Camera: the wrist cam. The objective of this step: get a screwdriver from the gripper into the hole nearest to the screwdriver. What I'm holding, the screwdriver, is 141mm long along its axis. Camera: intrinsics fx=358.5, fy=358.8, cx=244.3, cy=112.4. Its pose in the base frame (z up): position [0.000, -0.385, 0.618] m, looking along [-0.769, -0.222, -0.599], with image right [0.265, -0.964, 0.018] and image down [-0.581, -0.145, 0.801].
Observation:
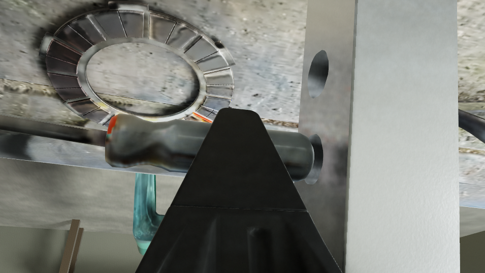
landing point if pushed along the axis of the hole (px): (317, 160)

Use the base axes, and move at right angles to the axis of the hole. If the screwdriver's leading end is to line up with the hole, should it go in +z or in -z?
-z
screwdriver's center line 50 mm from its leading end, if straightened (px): (136, 137)
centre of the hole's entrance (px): (311, 159)

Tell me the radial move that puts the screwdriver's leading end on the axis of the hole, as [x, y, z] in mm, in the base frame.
[-3.1, 0.0, -2.2]

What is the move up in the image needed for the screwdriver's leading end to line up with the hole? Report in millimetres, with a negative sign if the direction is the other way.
0

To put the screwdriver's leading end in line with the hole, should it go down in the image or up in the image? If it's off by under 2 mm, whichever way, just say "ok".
ok
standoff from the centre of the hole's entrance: 3 mm

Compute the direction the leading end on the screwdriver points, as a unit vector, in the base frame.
[0.02, -1.00, 0.01]
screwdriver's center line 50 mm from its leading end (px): (136, 137)

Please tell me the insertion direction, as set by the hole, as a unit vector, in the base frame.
[0.00, -1.00, 0.00]

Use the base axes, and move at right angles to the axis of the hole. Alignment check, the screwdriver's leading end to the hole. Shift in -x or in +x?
-x

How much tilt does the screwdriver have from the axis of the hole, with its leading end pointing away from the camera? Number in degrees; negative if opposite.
-2

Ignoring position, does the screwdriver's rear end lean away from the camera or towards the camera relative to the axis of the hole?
away

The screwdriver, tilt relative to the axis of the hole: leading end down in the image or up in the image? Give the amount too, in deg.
0°
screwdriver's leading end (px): (308, 159)

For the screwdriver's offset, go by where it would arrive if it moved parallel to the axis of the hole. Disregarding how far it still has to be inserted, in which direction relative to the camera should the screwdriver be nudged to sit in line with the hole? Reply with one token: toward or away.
away

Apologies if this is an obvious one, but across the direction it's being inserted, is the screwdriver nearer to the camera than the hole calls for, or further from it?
nearer
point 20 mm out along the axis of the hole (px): (250, 151)
